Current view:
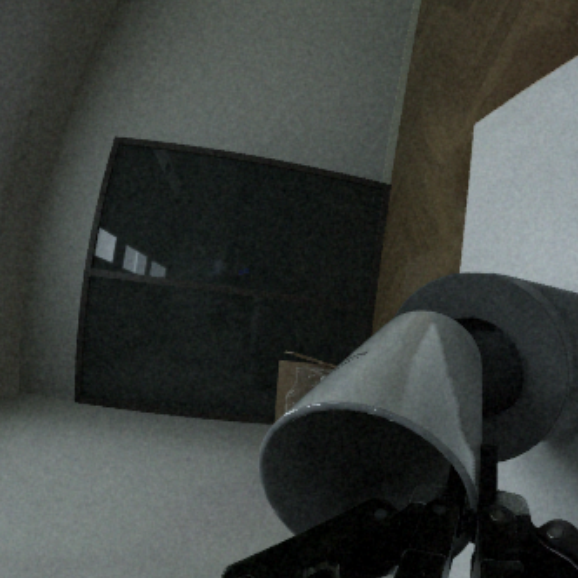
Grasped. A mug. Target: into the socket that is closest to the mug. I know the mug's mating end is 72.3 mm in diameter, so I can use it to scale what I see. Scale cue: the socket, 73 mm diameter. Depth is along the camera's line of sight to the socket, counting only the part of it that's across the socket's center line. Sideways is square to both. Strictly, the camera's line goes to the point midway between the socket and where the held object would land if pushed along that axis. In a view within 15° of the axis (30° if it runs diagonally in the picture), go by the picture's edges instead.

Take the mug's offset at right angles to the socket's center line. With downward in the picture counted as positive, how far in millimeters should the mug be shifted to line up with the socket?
+18.3 mm

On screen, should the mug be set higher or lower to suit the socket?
lower

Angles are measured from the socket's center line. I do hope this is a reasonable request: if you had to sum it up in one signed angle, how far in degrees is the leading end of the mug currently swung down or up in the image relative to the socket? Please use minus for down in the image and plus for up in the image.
+17°

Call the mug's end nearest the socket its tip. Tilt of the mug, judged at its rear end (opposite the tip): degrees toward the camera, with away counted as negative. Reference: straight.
5°

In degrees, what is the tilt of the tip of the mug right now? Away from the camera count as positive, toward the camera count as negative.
+5°

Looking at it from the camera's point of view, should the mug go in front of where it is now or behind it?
front

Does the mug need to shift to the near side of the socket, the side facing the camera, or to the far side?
near

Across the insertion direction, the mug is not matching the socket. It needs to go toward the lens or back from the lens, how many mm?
Toward the lens, 12.6 mm.
